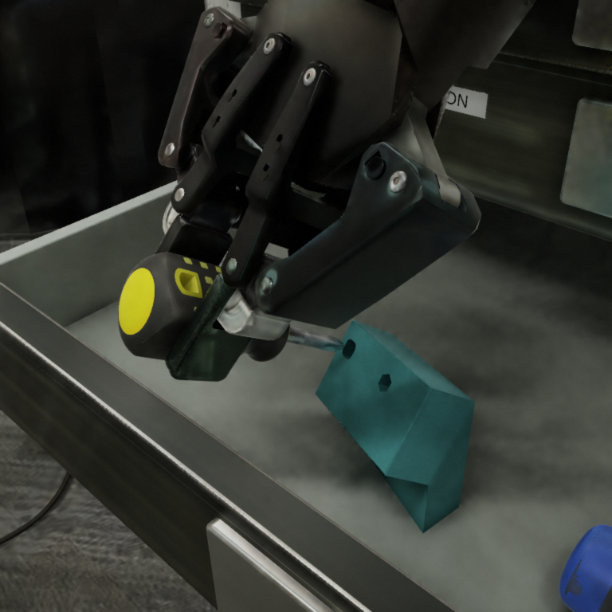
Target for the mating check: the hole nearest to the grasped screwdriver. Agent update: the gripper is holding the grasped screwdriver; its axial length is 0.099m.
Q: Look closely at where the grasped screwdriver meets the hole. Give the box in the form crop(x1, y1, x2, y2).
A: crop(280, 280, 380, 380)
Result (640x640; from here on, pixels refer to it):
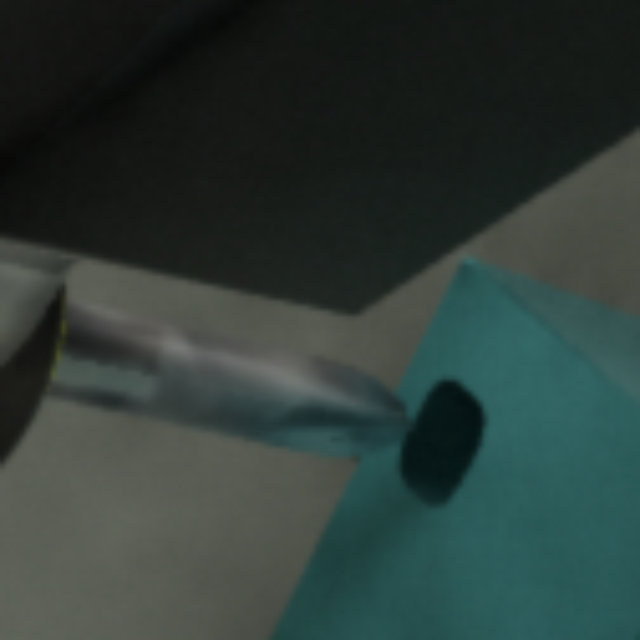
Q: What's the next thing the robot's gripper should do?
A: Tilt the grasped screwdriver's back end 4° toward the top of the picture and 11° away from the viewer, pivoting on its leading end. Then slide it straight in.
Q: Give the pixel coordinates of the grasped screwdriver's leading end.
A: (399, 423)
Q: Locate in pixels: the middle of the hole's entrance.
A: (441, 442)
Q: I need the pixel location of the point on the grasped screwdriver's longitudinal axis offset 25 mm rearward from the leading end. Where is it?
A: (119, 361)
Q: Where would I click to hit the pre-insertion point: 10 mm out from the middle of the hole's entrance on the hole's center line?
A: (319, 402)
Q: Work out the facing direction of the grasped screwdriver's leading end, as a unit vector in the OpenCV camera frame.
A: [0.72, 0.19, 0.67]
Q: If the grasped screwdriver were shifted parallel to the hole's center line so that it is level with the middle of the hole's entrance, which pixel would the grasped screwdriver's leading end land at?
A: (437, 436)
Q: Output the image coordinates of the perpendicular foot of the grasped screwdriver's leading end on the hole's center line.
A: (404, 430)
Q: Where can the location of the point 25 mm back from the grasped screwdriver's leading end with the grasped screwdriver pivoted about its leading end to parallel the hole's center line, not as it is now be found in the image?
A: (83, 319)
